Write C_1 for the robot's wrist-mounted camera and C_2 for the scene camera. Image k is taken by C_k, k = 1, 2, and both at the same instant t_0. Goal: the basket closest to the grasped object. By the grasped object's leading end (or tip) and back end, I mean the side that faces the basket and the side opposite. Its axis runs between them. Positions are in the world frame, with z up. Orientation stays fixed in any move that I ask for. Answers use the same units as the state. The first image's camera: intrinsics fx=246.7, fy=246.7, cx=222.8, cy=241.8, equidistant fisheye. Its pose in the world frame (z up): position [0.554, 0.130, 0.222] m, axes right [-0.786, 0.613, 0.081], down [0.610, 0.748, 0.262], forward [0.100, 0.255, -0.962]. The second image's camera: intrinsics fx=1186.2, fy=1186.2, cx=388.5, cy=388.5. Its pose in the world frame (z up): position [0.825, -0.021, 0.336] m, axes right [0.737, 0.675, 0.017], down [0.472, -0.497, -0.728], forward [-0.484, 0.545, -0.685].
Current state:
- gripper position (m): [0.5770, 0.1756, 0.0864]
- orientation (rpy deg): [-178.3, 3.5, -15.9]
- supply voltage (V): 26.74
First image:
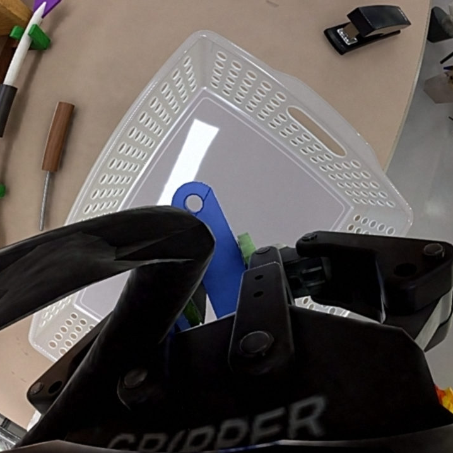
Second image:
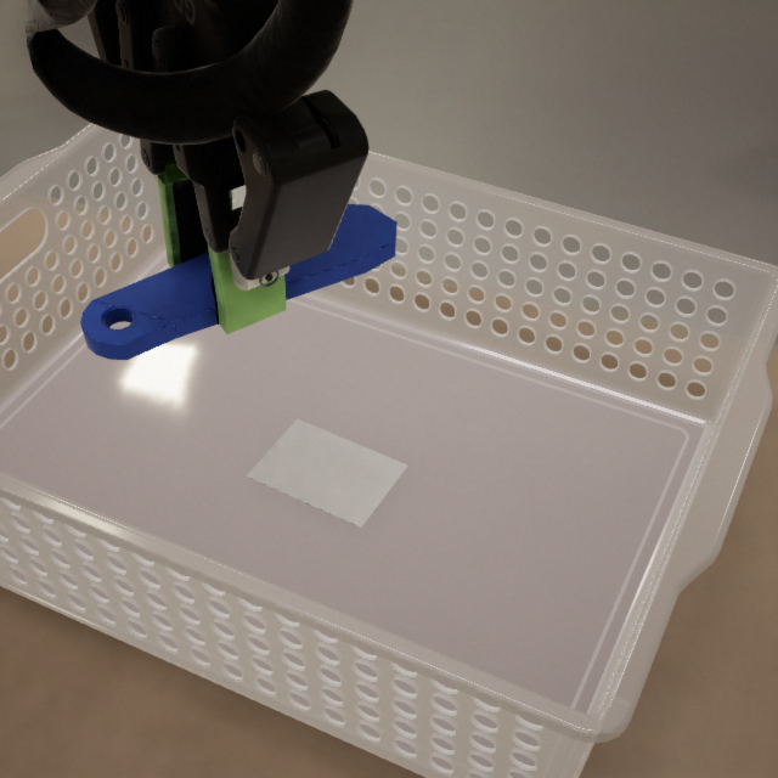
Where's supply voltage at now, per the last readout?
26.74 V
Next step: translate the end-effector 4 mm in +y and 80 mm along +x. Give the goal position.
[0.6570, 0.1796, 0.0864]
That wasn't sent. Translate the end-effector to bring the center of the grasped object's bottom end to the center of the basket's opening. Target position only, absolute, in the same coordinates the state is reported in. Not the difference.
[0.5964, 0.1858, 0.0759]
